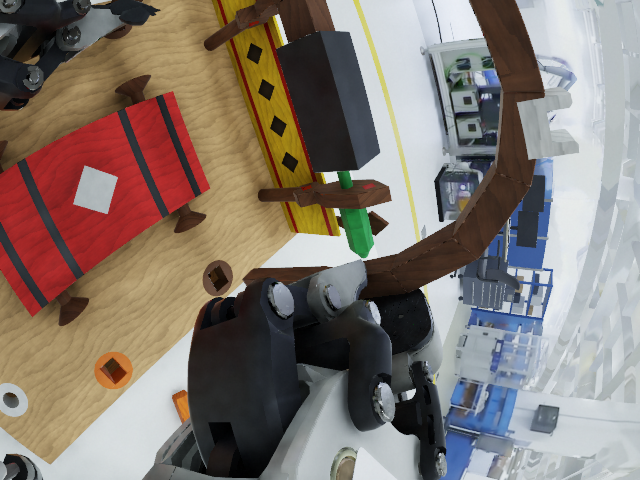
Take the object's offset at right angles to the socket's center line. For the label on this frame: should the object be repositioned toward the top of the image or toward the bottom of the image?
Bottom
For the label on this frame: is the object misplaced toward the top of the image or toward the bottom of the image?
Top
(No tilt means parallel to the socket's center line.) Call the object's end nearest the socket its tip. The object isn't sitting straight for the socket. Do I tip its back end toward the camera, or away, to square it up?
Away
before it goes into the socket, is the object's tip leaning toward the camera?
no
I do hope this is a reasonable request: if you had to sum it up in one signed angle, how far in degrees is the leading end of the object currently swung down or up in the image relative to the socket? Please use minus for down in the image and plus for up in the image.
-8°
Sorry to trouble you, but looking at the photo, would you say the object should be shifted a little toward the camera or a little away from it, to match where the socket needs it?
away
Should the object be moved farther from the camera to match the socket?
Yes
